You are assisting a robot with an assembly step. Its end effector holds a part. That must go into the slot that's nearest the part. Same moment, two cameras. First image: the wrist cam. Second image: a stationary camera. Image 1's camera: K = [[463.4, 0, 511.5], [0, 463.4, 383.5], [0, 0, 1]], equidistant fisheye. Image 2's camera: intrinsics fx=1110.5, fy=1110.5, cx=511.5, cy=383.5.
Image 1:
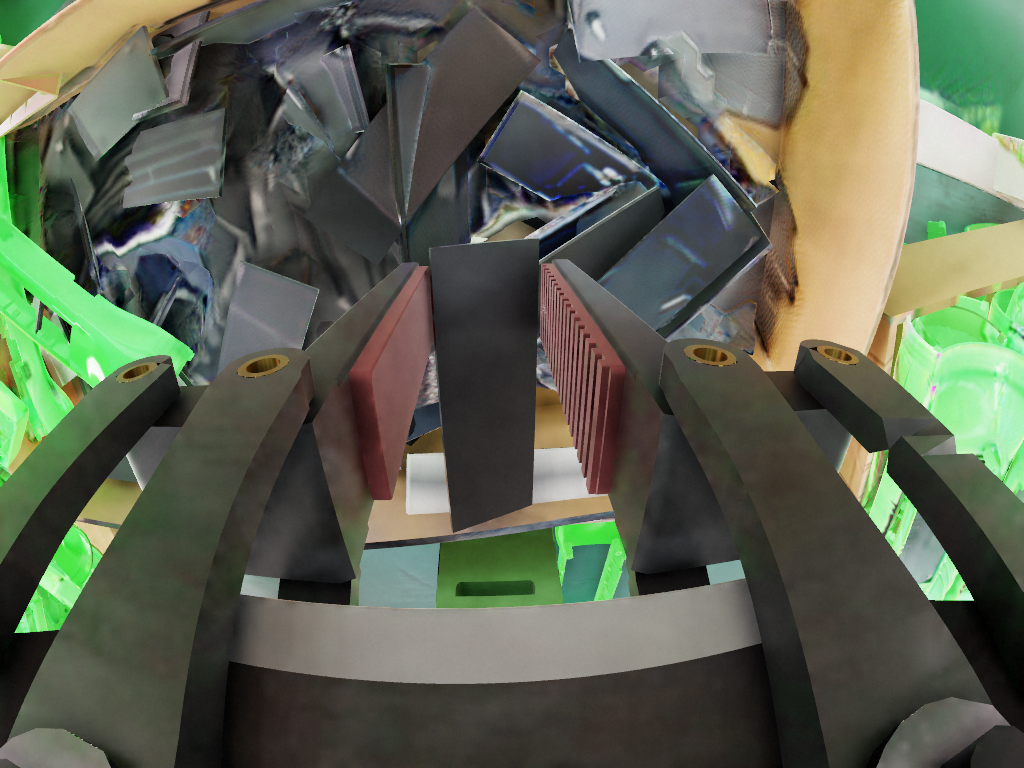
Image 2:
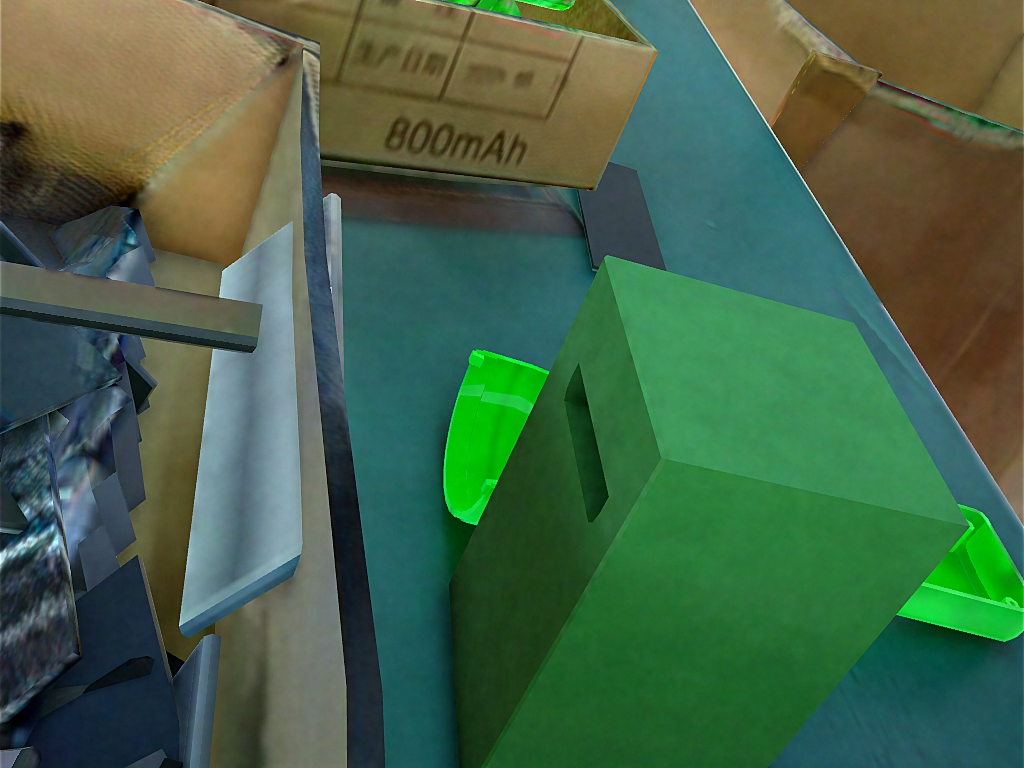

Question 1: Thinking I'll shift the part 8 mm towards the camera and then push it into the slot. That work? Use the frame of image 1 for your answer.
No. That move goes the wrong way. Tilt the part's rear end 5° towards the camera, pivoting on its leading end. Twist it 26° clockwise, as seen from its rear end. Shift the part 8 mm away from the camera. Then slide it straight in.
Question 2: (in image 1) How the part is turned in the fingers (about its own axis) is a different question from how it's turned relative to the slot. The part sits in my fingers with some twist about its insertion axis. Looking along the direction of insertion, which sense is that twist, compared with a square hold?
Counterclockwise
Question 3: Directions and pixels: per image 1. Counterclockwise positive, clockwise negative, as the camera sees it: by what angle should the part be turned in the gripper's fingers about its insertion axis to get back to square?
-25°
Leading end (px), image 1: [492, 516]
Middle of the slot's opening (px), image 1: [495, 588]
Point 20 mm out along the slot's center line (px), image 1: [494, 563]
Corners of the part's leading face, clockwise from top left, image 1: [449, 527], [528, 500], [532, 504], [453, 533]
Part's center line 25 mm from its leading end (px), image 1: [490, 459]
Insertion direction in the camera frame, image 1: [0.00, 0.85, 0.52]
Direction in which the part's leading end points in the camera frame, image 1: [0.00, 0.89, 0.45]
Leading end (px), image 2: [259, 328]
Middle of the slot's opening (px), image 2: [584, 441]
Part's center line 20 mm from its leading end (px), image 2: [127, 307]
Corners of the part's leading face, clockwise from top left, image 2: [263, 304], [258, 337], [255, 357], [260, 321]
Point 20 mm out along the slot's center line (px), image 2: [476, 417]
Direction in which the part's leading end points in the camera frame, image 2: [0.96, 0.15, 0.23]
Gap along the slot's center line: 59 mm
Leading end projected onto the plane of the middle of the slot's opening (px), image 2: [601, 408]
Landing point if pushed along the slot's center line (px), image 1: [495, 603]
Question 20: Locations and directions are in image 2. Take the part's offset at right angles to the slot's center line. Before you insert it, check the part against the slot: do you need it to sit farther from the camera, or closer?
Farther
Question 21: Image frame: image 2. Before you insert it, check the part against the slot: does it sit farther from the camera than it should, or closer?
Closer
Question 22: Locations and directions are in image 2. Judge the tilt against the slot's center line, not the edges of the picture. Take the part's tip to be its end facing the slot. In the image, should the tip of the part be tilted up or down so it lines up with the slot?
down
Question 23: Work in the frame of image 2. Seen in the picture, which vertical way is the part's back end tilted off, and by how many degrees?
Down, 4°
